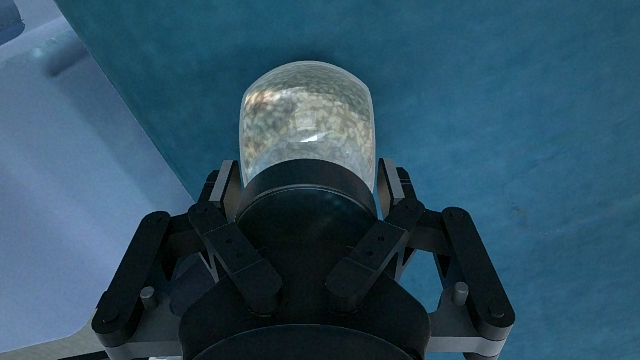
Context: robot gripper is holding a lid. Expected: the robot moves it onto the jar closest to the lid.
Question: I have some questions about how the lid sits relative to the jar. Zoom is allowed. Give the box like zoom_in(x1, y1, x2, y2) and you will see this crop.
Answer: zoom_in(160, 70, 420, 330)
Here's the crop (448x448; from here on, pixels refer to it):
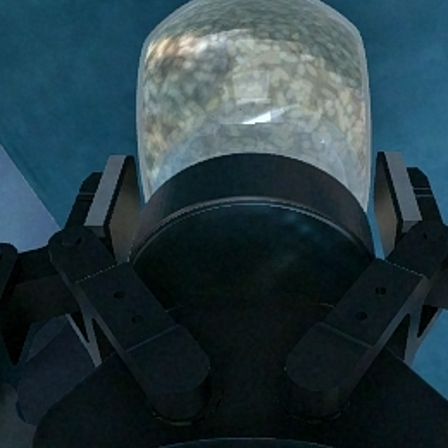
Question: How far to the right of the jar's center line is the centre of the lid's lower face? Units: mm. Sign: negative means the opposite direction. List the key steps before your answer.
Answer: Leading end at [254, 250], jar at [257, 237]
Gap along the axis ≈ 2.4 mm
Pushed straight on, it lands at [254, 244]
Its miss has a component of 3.1 px to the left
Scale that way ≈ 3.57 px/mm
Offset = 3.1 / 3.57 = 0.9 mm
Answer: -0.9
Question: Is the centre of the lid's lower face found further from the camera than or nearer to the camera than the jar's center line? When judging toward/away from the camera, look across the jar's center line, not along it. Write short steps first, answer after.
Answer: Leading end at [254, 250], jar at [257, 237]
Gap along the axis ≈ 2.4 mm
Pushed straight on, it lands at [254, 244]
Its miss has a component of 6.8 px further from the camera
Scale that way ≈ 2.71 px/mm
Offset = 6.8 / 2.71 = 2.5 mm
Answer: further
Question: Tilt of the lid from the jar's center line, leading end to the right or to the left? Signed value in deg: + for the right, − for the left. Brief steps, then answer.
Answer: Leading end at [254, 250]
10 mm back along its center line: [253, 275]
If it were straight, that would be at [253, 275]
The difference has a component of 0.5 px to the left
At about 3.76 px/mm, that's 0.5 / 3.76 = 0.1 mm
Its tail end leans asin(0.1 / 10) = 1° that way, so its leading end points to the right
Answer: 1
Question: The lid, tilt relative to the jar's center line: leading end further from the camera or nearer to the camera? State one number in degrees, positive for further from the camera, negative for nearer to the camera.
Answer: 0
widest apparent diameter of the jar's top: 217 px
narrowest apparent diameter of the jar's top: 166 px
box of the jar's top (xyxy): [148, 146, 365, 313]
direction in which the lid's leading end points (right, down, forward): [-0.01, -0.59, 0.81]
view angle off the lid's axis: 41°
